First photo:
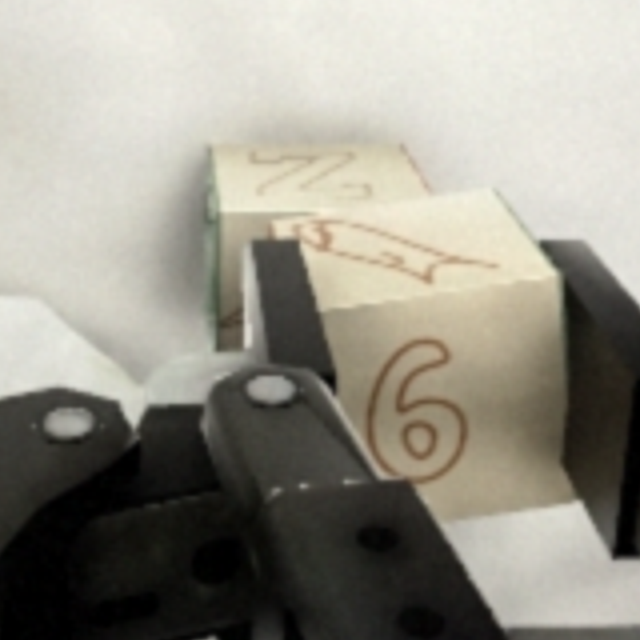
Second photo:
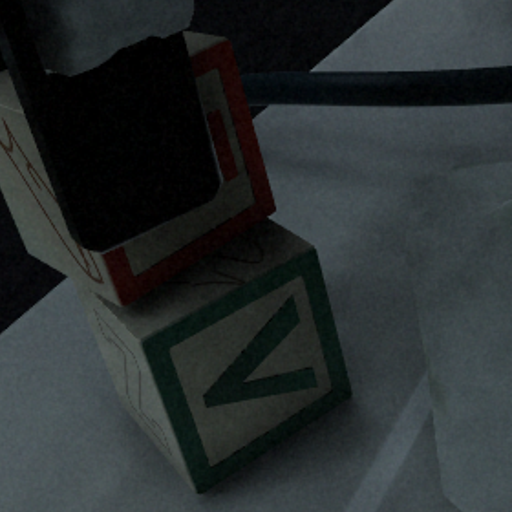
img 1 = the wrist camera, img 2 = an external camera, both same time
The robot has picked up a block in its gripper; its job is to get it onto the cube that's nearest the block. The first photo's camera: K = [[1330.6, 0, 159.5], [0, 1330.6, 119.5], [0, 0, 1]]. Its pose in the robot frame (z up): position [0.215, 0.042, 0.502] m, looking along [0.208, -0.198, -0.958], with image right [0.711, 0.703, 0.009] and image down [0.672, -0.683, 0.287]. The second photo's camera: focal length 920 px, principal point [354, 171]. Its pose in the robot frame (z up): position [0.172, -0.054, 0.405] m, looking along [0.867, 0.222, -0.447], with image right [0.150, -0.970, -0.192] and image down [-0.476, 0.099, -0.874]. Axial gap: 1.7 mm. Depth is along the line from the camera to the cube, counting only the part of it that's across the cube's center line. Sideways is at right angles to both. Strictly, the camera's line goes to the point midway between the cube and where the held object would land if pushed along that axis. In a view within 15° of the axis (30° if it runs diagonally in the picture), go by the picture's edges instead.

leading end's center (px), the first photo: [392, 304]
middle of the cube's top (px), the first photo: [326, 310]
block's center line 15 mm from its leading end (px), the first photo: [414, 354]
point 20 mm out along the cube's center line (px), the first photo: [347, 379]
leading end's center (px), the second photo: [150, 232]
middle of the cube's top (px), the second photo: [186, 255]
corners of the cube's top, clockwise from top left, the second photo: [63, 264], [222, 187], [317, 245], [138, 342]
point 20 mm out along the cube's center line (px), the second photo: [148, 141]
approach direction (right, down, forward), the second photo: [0.19, 0.87, 0.45]
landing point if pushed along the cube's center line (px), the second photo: [153, 241]
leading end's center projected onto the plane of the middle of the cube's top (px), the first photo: [390, 299]
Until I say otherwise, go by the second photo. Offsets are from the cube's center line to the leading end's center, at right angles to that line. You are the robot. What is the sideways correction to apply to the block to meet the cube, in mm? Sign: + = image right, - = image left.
+4.1 mm
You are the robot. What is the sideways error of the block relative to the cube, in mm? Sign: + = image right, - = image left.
-4.1 mm
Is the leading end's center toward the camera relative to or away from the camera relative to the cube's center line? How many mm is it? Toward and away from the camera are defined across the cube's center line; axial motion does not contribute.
away, 7.9 mm
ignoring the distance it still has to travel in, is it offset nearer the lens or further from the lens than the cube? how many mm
further from the lens, 7.9 mm
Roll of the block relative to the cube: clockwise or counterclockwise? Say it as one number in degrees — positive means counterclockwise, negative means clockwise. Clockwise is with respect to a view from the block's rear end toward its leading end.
+9
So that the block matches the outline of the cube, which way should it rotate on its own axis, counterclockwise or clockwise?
clockwise
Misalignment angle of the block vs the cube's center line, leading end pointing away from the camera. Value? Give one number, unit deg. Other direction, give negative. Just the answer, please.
0
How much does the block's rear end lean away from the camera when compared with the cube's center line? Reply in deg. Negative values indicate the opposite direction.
0
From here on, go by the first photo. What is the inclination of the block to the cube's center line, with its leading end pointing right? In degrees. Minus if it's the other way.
0
